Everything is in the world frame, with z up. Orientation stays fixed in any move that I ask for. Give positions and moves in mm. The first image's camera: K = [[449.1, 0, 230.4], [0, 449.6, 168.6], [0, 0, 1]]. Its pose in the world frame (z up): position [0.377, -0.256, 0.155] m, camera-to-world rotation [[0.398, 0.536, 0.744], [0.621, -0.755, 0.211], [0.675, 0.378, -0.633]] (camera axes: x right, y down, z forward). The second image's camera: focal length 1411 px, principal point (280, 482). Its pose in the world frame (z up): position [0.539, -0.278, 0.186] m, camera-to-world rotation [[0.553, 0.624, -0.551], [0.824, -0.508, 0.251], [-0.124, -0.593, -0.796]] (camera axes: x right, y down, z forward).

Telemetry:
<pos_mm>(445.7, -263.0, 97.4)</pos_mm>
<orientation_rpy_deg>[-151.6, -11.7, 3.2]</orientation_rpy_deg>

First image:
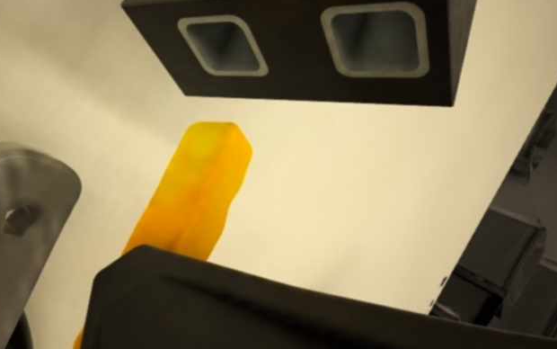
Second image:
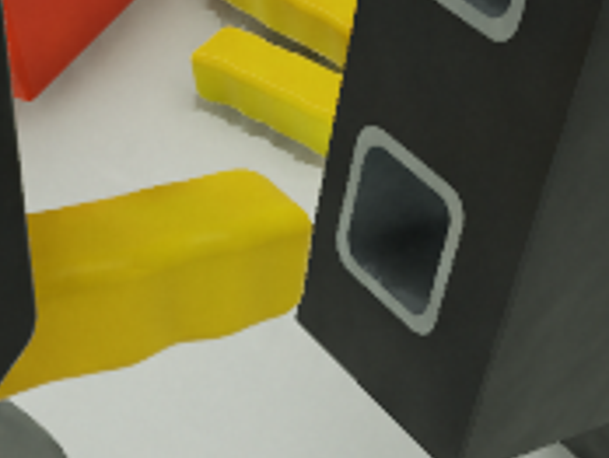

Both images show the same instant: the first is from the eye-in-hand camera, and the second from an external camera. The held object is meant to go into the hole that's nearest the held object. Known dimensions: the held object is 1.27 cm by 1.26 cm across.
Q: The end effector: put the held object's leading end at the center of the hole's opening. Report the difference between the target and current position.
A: (-5.4, 16.7, -13.4)
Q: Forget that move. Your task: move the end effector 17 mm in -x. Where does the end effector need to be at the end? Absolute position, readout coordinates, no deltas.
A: (428.7, -263.0, 97.4)
